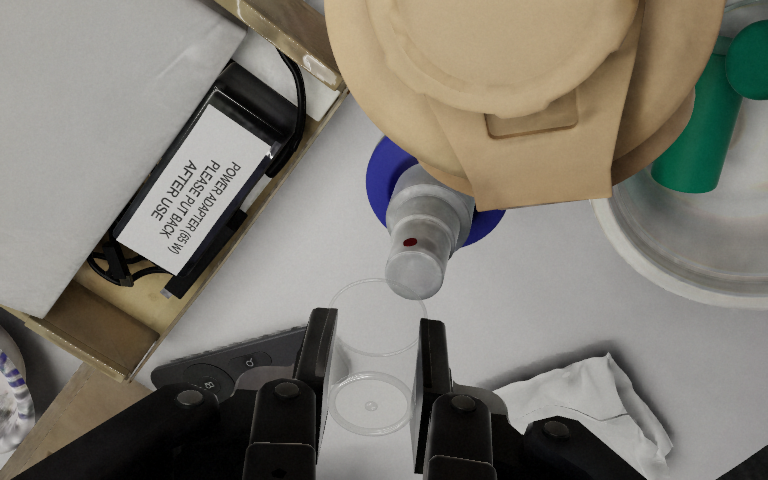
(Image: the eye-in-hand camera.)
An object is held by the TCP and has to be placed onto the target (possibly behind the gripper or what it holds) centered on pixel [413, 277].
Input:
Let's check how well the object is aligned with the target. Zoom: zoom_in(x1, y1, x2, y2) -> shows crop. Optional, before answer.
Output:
zoom_in(260, 210, 530, 480)
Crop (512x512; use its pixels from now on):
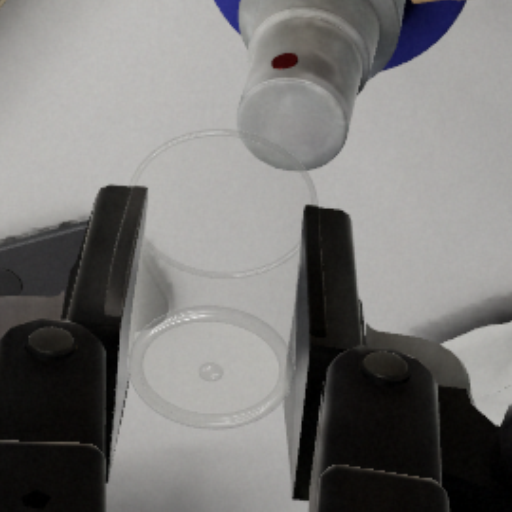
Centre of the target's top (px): [291, 127]
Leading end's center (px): [222, 204]
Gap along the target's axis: 1.8 cm
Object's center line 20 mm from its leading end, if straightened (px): [194, 297]
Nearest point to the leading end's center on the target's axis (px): [271, 201]
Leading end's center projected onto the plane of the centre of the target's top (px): [245, 131]
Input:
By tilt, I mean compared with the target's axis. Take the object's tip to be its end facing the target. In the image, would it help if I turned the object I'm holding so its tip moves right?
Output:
Yes
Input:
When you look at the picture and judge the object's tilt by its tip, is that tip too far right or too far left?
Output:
The tip is too far left.
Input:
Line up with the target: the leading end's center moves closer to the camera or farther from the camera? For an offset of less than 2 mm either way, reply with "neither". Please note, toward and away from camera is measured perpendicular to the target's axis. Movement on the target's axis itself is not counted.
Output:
Closer
